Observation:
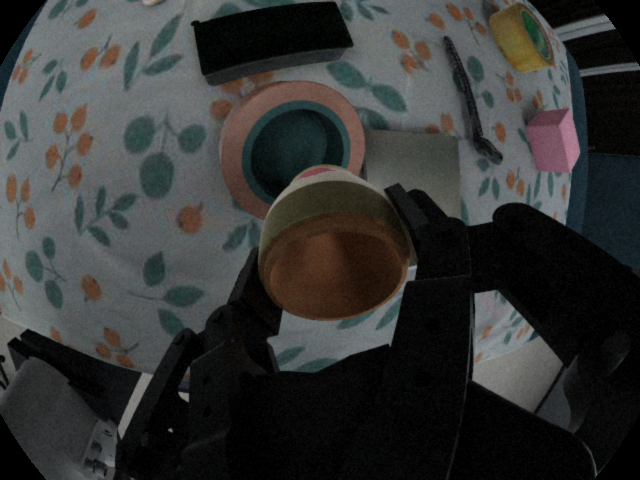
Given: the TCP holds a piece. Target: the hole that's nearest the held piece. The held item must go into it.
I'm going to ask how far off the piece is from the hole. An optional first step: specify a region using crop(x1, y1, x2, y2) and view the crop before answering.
crop(190, 10, 490, 310)
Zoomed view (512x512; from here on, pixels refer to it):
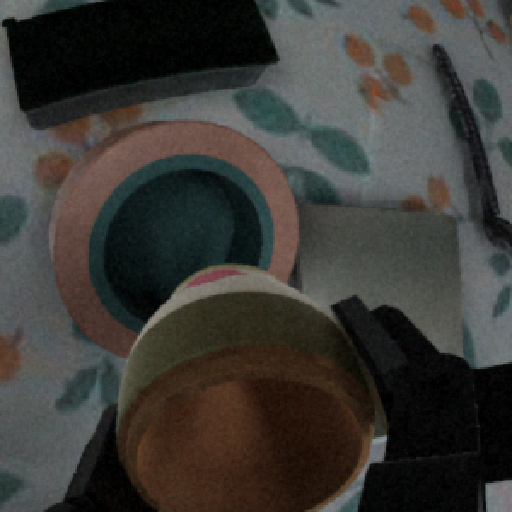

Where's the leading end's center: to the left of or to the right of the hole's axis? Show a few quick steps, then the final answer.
Leading end at [230, 323], hole at [187, 252]
Gap along the axis ≈ 29.7 mm
Pushed straight in, it lands at [195, 288]
Its miss has a component of 6.8 px to the right
Scale that way ≈ 2.71 px/mm
Offset = 6.8 / 2.71 = 2.5 mm
Final answer: right

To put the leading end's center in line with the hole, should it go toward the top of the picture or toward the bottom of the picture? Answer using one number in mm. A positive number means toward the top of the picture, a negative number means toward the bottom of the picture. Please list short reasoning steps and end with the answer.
Leading end at [230, 323], hole at [187, 252]
Gap along the axis ≈ 29.7 mm
Pushed straight in, it lands at [195, 288]
Its miss has a component of 37.1 px toward the bottom of the picture
Scale that way ≈ 2.63 px/mm
Offset = 37.1 / 2.63 = 14.1 mm
Final answer: +14.1

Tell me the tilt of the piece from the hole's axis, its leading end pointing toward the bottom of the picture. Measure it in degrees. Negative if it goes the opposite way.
-4

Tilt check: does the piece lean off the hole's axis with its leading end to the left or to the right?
right

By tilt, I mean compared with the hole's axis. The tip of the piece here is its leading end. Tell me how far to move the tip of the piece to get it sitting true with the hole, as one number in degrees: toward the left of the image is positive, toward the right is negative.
20°

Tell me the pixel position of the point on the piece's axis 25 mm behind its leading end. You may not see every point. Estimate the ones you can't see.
[237, 374]

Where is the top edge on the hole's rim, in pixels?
[184, 169]

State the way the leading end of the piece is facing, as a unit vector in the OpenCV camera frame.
[-0.07, -0.65, 0.75]

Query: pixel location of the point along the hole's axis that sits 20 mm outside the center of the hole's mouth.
[209, 270]

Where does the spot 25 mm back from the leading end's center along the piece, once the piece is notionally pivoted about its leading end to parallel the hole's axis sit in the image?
[270, 364]
